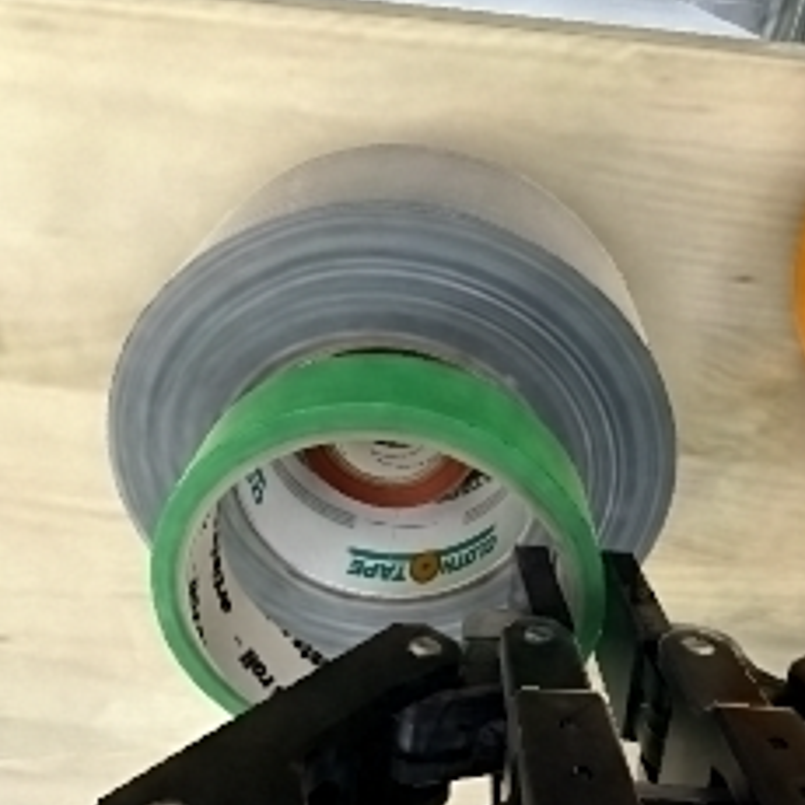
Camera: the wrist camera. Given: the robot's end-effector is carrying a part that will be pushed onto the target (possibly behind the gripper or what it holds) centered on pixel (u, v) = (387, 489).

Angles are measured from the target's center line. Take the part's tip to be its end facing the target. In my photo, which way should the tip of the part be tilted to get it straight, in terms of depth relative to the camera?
Toward the camera
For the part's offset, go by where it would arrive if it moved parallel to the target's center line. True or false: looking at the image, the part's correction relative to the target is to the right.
False
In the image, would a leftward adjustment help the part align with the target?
Yes
